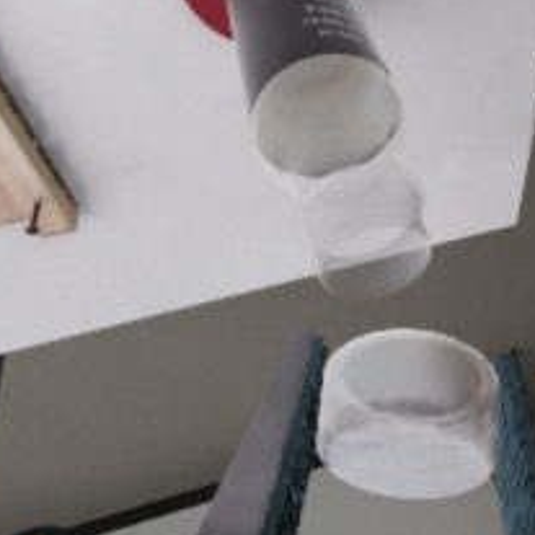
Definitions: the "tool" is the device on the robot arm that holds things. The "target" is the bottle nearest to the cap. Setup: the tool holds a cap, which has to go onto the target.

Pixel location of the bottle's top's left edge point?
[317, 276]

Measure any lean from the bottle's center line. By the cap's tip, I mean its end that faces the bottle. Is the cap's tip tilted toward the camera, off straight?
No.

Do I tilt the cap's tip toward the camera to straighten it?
Yes.

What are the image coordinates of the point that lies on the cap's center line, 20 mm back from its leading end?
[406, 460]

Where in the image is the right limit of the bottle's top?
[430, 238]

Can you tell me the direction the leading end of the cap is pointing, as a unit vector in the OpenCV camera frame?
[0.09, -0.66, 0.75]

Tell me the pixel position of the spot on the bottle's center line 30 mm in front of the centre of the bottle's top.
[404, 348]

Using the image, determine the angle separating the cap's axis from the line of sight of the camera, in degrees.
57.2°

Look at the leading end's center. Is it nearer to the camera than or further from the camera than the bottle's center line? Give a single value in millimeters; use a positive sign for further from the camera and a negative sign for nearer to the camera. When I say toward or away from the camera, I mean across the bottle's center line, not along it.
+1.4

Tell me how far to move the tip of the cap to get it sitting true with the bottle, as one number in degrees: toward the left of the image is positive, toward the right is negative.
18.8°

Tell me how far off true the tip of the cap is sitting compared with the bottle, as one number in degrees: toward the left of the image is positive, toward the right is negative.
-18.8°

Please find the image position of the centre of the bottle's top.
[374, 257]

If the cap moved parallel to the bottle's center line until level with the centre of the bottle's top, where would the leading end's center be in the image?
[371, 261]

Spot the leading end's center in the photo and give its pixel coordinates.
[410, 380]

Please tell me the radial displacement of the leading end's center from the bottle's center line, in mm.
1.8 mm
